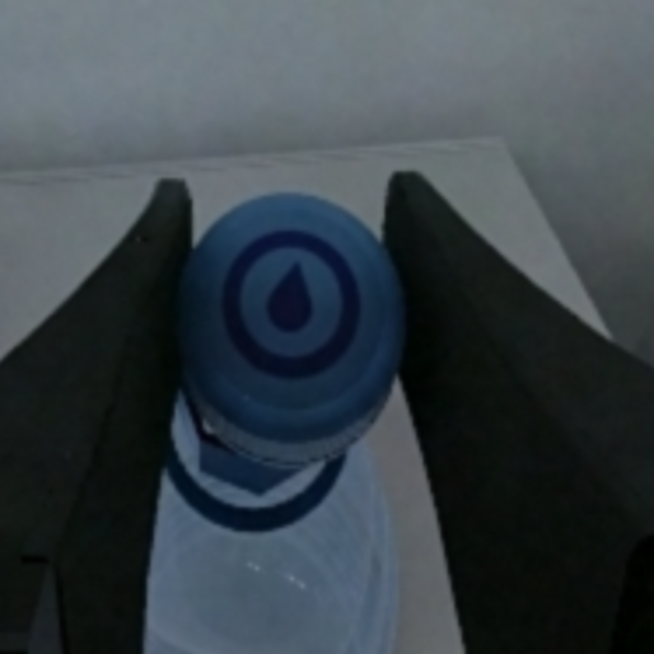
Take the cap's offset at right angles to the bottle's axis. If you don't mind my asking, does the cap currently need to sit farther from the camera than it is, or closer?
farther

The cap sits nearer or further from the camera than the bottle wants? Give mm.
Nearer, 2.9 mm.

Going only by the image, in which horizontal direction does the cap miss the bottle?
Rightward

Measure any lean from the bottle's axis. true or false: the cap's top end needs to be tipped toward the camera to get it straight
false

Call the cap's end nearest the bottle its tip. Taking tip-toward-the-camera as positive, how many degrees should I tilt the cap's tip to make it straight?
13.4 degrees

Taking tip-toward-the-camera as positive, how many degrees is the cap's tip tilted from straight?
-13.4 degrees
